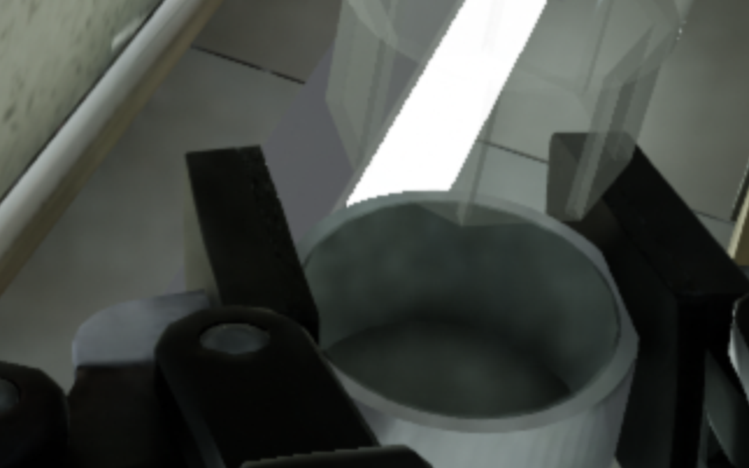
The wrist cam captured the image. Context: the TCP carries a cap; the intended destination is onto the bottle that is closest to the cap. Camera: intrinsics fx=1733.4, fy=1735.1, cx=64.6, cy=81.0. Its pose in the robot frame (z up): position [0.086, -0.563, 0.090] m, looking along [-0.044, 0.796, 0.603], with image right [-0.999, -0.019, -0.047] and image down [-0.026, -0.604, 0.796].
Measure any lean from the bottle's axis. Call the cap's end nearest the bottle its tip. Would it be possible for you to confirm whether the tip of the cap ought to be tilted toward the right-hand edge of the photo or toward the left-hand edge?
It ought to be tilted toward the right-hand edge.

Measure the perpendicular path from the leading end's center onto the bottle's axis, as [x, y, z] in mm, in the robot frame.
[0.0, 5.6, 0.0]

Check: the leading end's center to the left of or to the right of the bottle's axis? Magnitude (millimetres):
1.9 mm right

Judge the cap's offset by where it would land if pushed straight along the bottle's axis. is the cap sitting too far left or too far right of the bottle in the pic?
too far right

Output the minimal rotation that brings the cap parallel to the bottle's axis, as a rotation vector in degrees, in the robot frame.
[-1, 4, 0]

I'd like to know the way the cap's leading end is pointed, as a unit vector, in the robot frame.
[0.08, 0.02, -1.00]

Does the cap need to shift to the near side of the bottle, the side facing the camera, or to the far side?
far

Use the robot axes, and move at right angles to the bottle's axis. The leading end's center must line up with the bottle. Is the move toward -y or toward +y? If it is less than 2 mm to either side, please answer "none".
+y

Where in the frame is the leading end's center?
x=456, y=301

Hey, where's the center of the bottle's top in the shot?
x=475, y=129

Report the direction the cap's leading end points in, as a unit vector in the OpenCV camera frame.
[-0.03, -0.81, -0.59]

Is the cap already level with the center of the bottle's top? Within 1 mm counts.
No

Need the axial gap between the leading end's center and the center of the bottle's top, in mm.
14.3

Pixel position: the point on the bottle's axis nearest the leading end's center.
x=444, y=256

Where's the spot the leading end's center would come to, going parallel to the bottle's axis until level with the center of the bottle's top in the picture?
x=489, y=173
